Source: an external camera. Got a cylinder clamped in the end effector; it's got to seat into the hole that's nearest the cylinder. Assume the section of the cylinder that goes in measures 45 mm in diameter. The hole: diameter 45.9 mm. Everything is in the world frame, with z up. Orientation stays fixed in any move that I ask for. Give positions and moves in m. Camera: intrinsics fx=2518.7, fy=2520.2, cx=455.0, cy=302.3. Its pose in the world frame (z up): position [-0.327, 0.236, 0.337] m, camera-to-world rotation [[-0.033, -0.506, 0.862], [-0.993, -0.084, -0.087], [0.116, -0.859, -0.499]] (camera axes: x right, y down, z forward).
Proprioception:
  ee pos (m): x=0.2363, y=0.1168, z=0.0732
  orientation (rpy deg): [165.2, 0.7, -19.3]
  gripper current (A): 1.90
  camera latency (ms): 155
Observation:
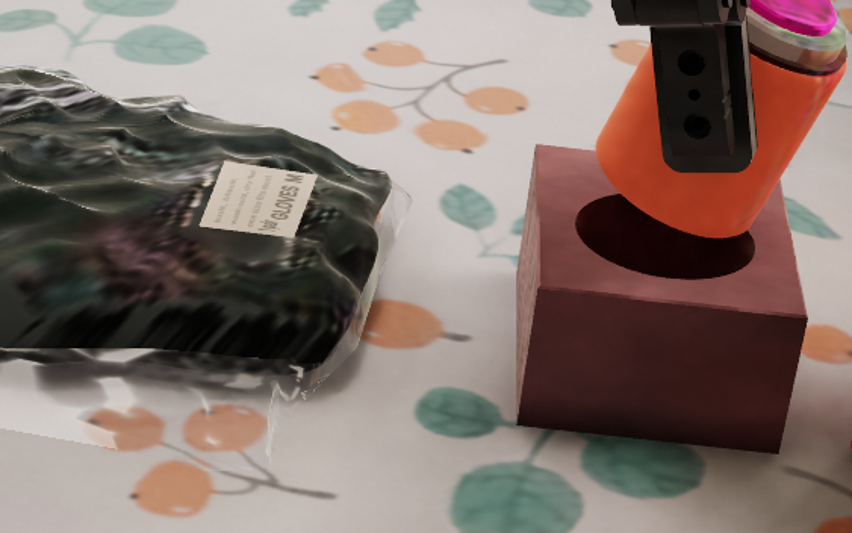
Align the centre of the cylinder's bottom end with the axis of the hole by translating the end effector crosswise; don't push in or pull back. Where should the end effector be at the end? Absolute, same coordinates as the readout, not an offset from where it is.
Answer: x=0.2258, y=0.1184, z=0.0732
